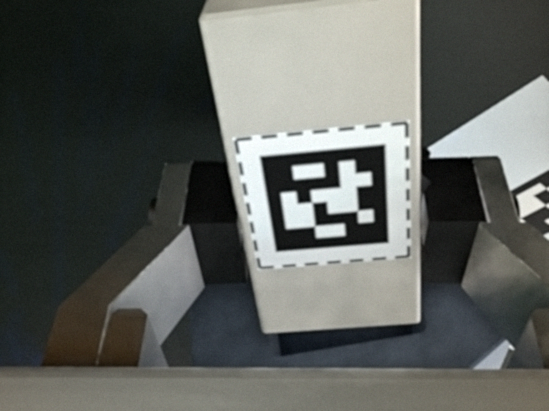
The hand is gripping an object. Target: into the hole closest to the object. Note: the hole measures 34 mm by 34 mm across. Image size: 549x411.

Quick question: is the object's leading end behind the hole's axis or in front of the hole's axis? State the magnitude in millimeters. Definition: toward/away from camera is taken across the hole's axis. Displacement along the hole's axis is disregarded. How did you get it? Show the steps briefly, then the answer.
Leading end at (336, 277), hole at (336, 275)
Gap along the axis ≈ 10.6 mm
Pushed straight in, it lands at (339, 300)
Its miss has a component of 24.9 px toward the viewer
Scale that way ≈ 3.98 px/mm
Offset = 24.9 / 3.98 = 6.3 mm
Answer: in front, 6.3 mm

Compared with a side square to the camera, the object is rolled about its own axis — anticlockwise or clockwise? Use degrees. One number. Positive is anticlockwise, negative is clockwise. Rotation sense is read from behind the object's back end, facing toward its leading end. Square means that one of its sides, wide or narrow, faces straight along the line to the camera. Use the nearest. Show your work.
Across its leading end, its midline runs from (265, 283) to (409, 272)
Square to the camera, that would run from (265, 284) to (409, 271)
So it's rolled about 1° clockwise
Answer: -1

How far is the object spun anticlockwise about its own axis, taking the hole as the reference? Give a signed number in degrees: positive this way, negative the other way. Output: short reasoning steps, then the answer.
Across its leading end, its midline runs from (265, 283) to (409, 272)
Matched to the hole, that would run from (265, 288) to (407, 267)
So it's rolled about 6° clockwise
Answer: -6

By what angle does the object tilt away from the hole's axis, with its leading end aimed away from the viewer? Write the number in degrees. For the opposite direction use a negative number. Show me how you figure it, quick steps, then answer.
Leading end at (336, 277)
50 mm back along its center line: (314, 50)
If it were straight, that would be at (317, 116)
The difference has a component of 79.8 px away from the viewer
At about 4.59 px/mm, that's 79.8 / 4.59 = 17.4 mm
Its back end leans asin(17.4 / 50) = 20° that way, so its leading end points toward the viewer
Answer: -20

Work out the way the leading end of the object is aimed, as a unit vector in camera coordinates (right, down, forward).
[0.13, 0.81, 0.57]

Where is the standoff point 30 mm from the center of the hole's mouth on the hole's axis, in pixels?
(327, 201)

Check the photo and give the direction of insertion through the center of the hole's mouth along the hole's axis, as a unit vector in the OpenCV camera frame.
[0.14, 0.56, 0.82]
